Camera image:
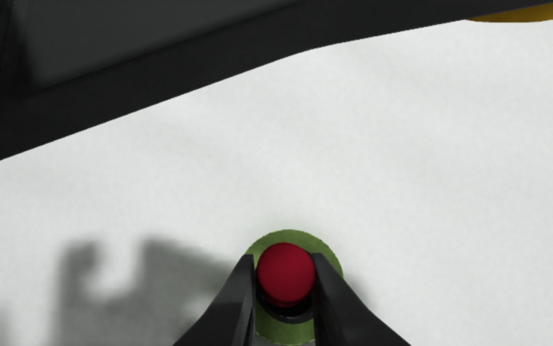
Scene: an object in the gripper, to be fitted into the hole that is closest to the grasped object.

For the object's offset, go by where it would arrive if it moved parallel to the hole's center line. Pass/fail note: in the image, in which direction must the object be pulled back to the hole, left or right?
Right

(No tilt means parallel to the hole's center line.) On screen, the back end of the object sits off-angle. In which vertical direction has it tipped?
Down

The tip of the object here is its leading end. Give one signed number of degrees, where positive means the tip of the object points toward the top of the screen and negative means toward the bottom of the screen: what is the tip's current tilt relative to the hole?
2

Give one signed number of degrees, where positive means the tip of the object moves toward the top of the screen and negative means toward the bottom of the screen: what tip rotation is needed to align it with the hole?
-2

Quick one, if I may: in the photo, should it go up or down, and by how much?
Down, 2 mm

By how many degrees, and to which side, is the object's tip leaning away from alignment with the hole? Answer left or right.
3 degrees, left

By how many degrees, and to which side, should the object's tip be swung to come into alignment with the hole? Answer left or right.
3 degrees, right
